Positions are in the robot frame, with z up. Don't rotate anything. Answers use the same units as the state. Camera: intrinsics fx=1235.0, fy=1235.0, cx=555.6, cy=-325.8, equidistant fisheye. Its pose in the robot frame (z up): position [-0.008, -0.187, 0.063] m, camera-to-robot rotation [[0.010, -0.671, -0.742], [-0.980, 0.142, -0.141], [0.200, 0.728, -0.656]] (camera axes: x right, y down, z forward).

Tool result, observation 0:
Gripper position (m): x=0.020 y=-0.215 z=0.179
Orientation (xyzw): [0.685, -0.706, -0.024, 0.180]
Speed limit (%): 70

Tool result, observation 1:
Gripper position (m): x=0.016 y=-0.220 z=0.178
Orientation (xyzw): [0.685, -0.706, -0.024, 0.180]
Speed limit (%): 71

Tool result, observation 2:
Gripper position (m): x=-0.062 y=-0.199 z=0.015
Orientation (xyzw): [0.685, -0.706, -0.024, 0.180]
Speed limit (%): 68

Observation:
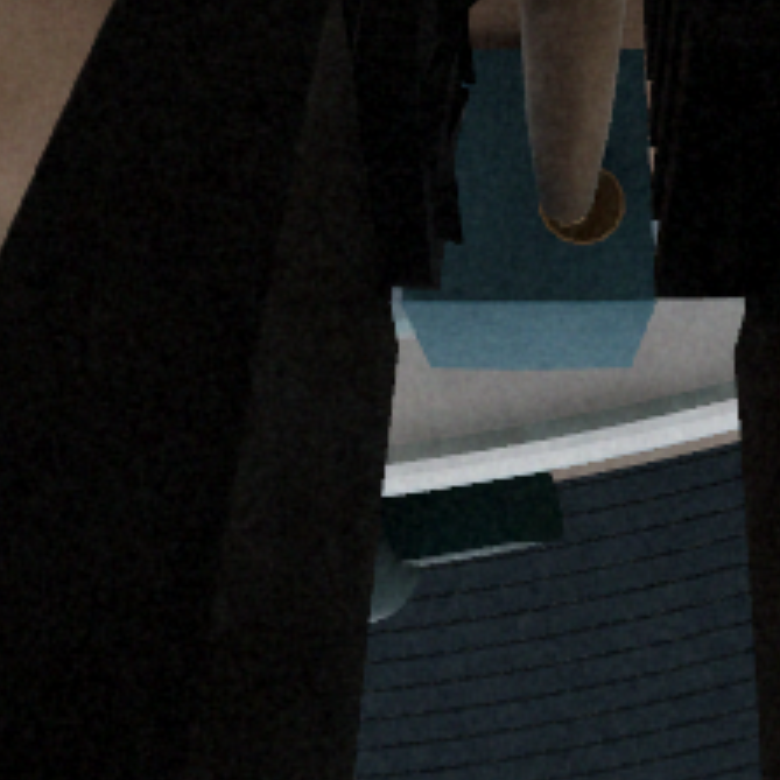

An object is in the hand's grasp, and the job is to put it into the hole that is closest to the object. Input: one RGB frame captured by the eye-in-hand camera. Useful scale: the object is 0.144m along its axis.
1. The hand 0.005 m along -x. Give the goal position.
x=-0.067 y=-0.199 z=0.015

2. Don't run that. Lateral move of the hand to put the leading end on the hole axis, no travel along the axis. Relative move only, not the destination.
x=0.000 y=-0.002 z=-0.002

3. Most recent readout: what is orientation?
[0.685, -0.706, -0.024, 0.180]

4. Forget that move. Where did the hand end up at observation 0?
x=0.020 y=-0.215 z=0.179
